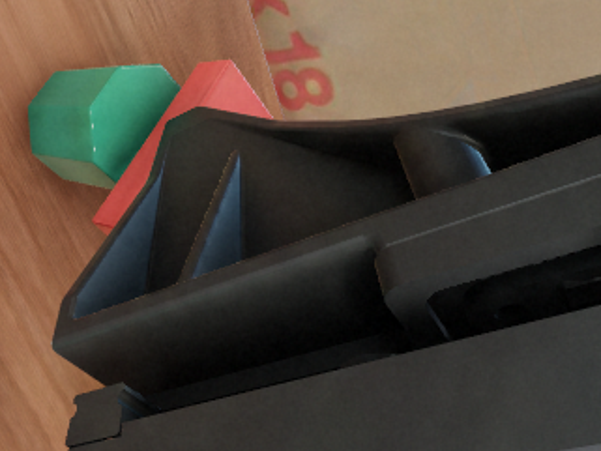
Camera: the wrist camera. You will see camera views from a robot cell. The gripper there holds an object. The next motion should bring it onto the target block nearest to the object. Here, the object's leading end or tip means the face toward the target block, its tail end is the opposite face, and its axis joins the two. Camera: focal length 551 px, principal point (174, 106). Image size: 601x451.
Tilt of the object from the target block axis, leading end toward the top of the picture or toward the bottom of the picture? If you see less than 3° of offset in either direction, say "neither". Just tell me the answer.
neither

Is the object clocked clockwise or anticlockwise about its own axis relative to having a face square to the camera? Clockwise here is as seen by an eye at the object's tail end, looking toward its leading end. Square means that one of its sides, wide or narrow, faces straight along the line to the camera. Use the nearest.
clockwise

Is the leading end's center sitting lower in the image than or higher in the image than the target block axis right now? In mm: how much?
10.4 mm lower

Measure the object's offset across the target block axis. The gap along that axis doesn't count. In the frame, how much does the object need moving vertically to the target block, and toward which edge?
10.4 mm, toward the top edge

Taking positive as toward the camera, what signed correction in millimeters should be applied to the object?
+9.7 mm

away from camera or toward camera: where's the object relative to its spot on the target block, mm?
away from camera, 9.7 mm

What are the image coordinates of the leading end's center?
(175, 164)

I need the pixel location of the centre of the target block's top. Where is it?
(145, 127)

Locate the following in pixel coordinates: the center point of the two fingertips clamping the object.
(212, 147)

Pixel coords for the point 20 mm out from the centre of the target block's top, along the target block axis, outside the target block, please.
(189, 130)

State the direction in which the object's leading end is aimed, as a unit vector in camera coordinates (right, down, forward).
[-0.66, 0.00, 0.75]

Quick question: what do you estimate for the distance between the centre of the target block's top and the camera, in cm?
16.7 cm

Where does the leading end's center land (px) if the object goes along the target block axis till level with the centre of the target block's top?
(166, 163)
